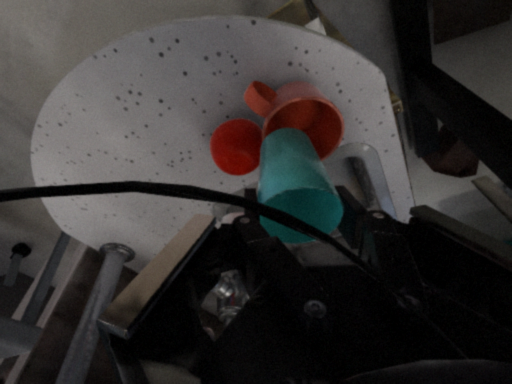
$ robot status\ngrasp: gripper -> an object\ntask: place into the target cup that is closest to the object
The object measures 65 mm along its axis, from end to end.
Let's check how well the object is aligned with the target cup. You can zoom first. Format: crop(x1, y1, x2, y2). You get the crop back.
crop(200, 70, 380, 250)
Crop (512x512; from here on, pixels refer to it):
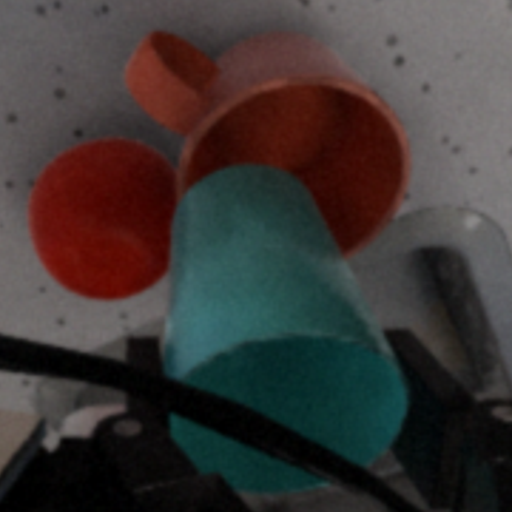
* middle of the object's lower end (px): (243, 225)
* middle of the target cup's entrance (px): (292, 187)
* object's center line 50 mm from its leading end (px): (272, 366)
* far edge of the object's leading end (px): (256, 279)
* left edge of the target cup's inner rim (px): (186, 212)
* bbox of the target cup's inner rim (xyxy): [184, 84, 402, 272]
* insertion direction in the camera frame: [-0.02, -0.70, 0.71]
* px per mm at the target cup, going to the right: 4.1
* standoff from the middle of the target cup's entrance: 3.0 mm
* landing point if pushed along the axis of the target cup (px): (242, 218)
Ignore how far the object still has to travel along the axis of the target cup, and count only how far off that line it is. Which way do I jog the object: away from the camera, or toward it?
toward
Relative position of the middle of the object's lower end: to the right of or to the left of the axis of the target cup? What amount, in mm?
left, 13.7 mm
